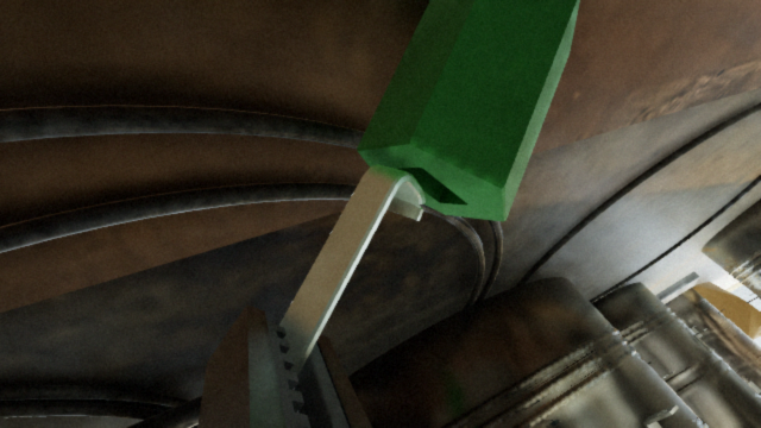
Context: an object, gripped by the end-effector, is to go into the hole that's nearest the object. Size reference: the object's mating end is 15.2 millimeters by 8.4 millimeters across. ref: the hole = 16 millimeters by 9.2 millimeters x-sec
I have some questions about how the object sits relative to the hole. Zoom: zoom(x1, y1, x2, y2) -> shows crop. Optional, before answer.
zoom(180, 30, 520, 370)
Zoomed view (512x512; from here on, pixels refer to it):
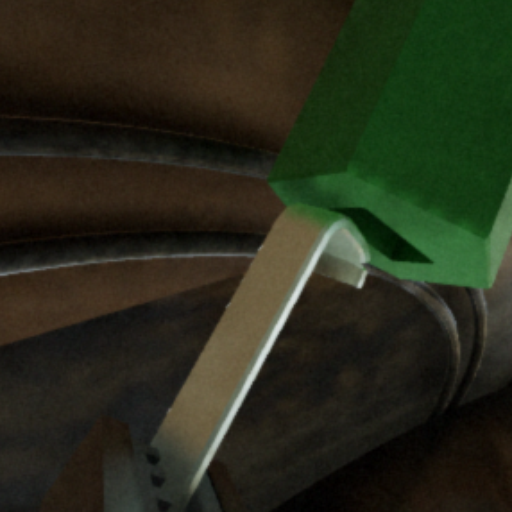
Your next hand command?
Tilt the object's tail end 3° right, pivoting on its leading end. Turn it 21° counterclockwise, as seen from its tail end. Shift the object 6 mm right and 1 mm farther from the camera. Then push it straight in.
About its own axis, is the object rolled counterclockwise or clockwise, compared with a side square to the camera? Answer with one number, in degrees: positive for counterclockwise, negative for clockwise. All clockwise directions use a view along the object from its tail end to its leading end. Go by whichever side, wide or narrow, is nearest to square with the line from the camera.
+36
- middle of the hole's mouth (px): (379, 236)
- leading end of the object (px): (337, 223)
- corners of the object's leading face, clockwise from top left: (295, 194), (344, 207), (376, 250), (331, 237)
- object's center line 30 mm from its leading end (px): (234, 416)
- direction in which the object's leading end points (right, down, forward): [0.46, -0.87, 0.19]
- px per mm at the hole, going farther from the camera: 2.3
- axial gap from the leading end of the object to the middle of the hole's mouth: 1 mm
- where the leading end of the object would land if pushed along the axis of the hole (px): (339, 217)
